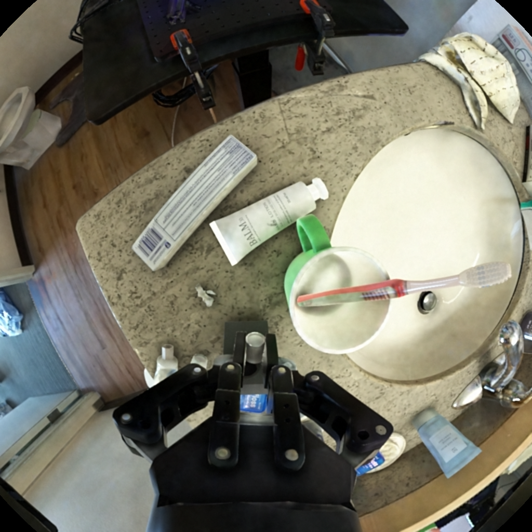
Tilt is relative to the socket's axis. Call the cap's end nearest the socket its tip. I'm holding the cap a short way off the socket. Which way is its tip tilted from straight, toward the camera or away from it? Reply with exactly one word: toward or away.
toward
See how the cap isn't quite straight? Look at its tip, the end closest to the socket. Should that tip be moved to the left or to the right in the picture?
Right
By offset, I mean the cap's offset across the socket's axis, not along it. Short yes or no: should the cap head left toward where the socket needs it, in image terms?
Yes
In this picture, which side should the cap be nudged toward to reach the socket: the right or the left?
It should be nudged toward the left.
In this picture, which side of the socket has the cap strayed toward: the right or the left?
It has strayed toward the right.
